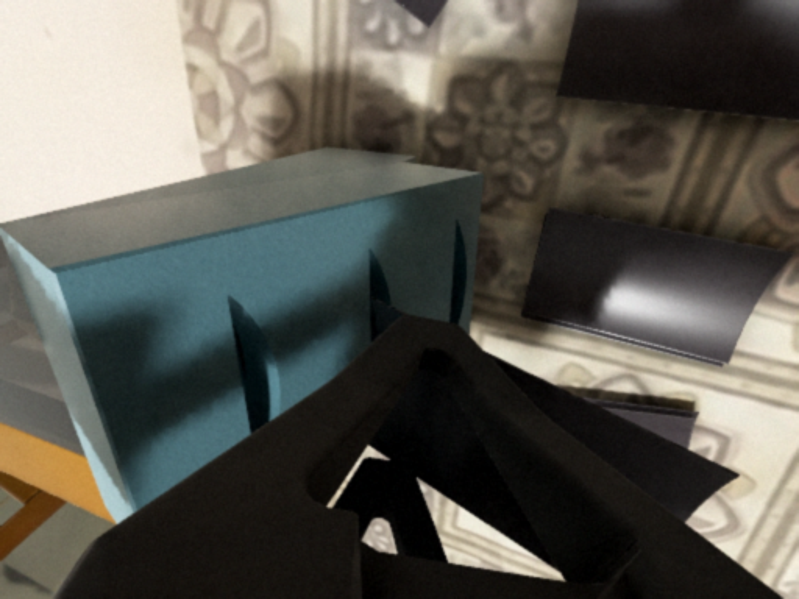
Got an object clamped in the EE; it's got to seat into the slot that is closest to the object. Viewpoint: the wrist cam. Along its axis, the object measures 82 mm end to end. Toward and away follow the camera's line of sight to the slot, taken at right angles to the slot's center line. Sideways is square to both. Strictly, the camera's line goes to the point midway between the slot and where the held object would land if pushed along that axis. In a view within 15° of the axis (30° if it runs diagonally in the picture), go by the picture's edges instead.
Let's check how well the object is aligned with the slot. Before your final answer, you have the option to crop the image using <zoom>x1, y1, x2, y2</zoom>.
<zoom>190, 160, 590, 560</zoom>
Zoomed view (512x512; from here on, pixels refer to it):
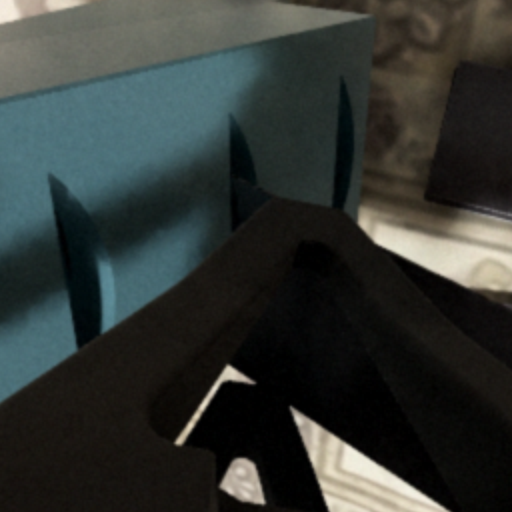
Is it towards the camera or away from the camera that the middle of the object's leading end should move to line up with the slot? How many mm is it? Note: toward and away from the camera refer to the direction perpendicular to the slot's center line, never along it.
4 mm away
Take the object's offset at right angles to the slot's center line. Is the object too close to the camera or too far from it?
Too close
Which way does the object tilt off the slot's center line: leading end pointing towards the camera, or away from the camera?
Towards
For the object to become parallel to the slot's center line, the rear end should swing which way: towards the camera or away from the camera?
Towards
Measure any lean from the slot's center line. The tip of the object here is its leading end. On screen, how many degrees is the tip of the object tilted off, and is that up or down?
2°, up
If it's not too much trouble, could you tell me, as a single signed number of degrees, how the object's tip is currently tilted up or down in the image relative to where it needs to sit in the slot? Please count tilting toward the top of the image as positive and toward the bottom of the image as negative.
+2°
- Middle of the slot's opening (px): (245, 213)
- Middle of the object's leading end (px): (229, 265)
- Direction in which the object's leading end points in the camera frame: [-0.82, -0.39, 0.42]
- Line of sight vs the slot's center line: 53°
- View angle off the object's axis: 65°
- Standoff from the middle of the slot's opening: 6 mm
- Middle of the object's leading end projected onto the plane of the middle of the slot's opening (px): (211, 256)
